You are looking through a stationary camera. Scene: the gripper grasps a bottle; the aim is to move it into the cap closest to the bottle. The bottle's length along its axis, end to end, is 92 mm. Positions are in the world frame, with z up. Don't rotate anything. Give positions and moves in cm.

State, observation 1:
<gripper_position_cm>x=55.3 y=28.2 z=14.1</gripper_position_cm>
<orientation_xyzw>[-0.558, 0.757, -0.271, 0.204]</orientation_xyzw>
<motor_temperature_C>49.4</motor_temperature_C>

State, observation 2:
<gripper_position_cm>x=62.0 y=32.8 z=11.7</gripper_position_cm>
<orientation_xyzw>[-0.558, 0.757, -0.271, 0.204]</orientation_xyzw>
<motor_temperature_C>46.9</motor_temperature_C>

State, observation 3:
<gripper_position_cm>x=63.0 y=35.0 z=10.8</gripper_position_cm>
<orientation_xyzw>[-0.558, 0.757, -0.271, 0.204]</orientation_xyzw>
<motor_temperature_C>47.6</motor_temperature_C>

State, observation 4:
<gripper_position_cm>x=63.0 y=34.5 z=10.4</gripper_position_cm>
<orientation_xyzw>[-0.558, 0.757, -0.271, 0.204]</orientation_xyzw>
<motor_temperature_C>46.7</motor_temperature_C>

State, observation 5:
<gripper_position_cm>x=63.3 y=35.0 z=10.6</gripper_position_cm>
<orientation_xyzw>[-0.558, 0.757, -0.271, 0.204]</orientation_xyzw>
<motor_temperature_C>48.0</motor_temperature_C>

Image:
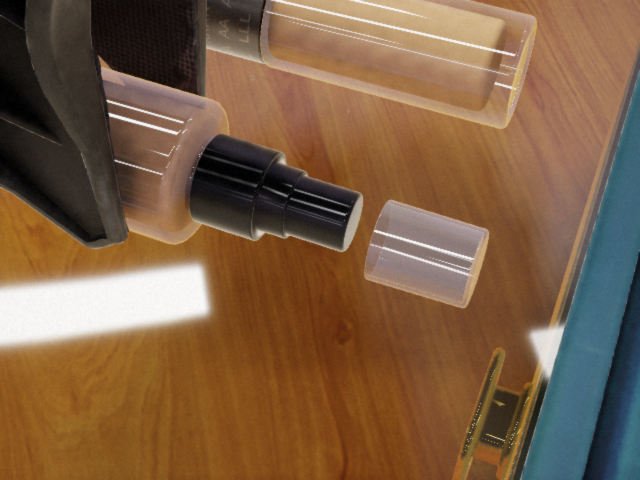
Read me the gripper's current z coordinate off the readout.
10.6 cm

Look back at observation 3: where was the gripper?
x=63.0 y=35.0 z=10.8
